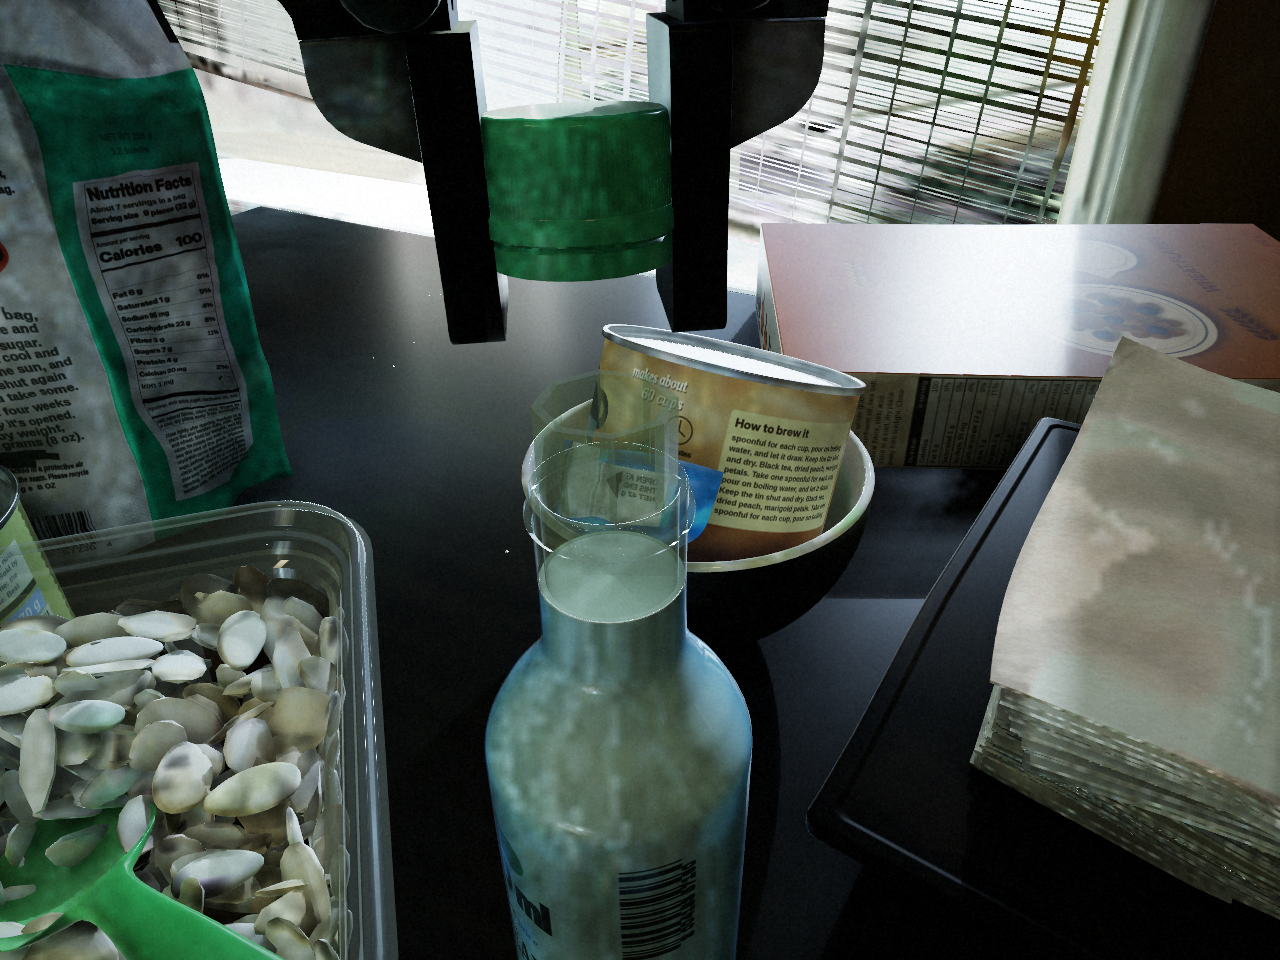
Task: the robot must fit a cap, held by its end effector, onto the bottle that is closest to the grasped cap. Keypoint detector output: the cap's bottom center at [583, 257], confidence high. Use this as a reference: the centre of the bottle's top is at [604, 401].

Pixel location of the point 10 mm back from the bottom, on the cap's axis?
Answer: [577, 179]
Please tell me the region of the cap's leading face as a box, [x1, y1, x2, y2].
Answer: [489, 237, 676, 282]
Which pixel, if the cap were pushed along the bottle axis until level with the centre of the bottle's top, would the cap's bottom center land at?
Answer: [589, 385]
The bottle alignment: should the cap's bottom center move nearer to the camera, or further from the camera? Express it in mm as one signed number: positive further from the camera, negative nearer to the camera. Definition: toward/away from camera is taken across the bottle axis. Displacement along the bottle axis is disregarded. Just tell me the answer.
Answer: -5.2
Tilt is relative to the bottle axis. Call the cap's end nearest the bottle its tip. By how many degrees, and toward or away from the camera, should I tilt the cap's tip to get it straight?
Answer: 6 degrees, away from the camera.
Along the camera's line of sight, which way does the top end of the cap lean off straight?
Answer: Away from the camera
